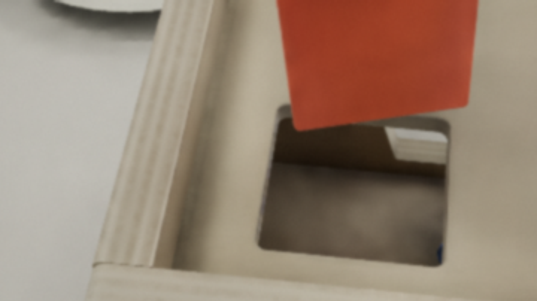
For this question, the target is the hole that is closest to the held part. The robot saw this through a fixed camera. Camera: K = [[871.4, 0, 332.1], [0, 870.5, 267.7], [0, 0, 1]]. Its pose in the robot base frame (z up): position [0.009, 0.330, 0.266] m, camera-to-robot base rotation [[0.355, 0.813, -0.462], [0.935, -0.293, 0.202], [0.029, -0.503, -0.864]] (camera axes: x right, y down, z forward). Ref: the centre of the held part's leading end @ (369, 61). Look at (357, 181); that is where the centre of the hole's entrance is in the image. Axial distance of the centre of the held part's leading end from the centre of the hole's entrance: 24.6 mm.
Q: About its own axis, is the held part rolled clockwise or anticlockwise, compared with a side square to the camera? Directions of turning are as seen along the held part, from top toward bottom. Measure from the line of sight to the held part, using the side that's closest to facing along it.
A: anticlockwise
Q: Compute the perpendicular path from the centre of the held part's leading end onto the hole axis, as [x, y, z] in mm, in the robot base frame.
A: [6.6, -3.4, 0.0]
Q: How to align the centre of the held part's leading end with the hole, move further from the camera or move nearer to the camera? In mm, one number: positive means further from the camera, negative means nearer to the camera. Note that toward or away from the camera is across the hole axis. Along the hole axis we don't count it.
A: -7.4
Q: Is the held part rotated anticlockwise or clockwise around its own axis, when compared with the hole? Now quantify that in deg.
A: 14° anticlockwise
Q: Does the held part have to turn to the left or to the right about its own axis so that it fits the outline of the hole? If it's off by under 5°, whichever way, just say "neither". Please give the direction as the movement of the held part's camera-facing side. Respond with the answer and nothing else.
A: left
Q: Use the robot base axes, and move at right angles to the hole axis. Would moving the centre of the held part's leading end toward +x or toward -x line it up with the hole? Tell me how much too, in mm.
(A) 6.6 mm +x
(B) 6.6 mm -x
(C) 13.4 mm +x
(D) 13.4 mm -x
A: A
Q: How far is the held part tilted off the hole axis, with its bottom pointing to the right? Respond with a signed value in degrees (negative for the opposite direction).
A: 5
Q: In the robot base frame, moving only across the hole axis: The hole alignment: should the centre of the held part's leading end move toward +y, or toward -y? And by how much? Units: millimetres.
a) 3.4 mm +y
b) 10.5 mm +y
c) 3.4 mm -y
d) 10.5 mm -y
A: c
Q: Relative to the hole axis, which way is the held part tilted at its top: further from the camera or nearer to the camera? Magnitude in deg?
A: 4° further
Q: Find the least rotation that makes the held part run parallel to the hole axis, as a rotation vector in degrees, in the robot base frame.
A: [-3, 5, 0]
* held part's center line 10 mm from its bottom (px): (367, 15)
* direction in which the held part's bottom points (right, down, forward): [0.06, 0.56, 0.83]
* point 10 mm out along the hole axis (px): (360, 148)
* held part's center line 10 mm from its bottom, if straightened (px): (373, 18)
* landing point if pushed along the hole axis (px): (360, 150)
